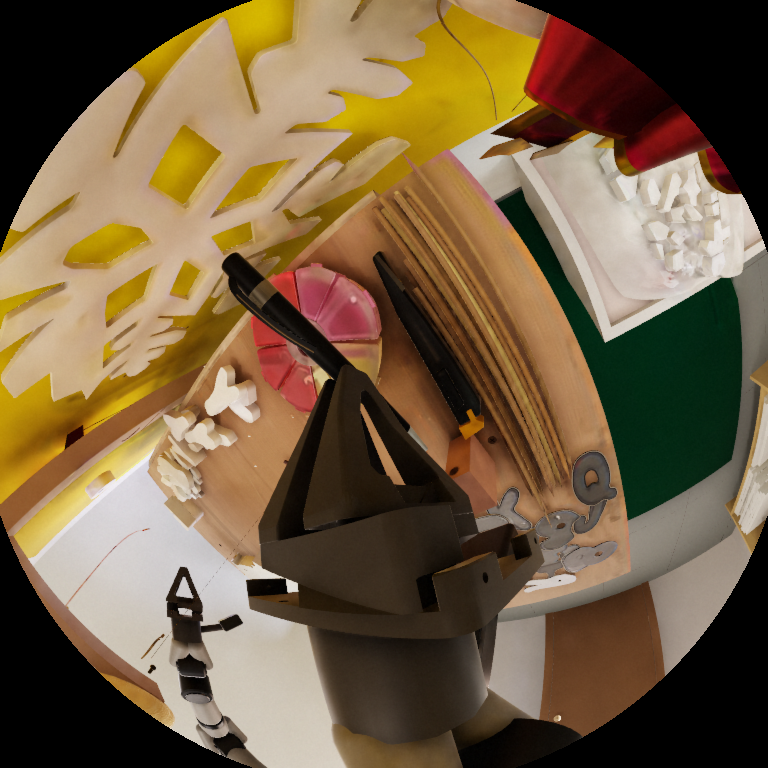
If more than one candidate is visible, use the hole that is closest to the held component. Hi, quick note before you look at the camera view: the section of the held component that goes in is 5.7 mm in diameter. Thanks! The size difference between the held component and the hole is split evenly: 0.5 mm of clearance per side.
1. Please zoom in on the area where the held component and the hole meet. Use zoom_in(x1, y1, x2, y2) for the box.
zoom_in(380, 410, 480, 510)
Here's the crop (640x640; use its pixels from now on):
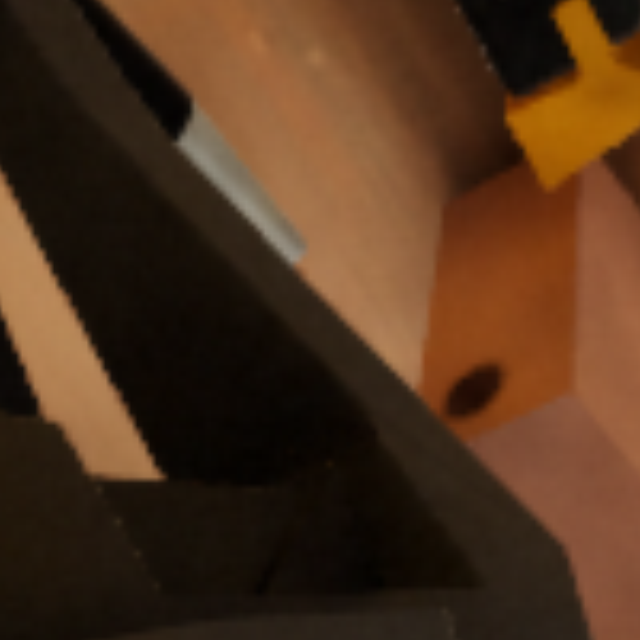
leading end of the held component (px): (299, 258)
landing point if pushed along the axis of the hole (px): (449, 430)
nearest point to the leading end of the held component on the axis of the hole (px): (326, 220)
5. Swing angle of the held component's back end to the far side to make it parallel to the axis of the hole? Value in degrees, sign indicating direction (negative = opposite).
10.8
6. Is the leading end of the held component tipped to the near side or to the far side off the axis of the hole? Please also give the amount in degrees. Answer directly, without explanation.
far side, 10.8°
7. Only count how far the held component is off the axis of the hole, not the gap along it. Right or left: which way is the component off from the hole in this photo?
It's off to the left.
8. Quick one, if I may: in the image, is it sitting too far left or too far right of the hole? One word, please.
left
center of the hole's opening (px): (473, 391)
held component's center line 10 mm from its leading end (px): (231, 196)
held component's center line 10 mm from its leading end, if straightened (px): (233, 182)
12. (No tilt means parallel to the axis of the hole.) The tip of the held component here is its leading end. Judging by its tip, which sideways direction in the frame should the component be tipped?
Left
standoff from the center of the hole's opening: 25 mm
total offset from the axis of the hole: 5 mm
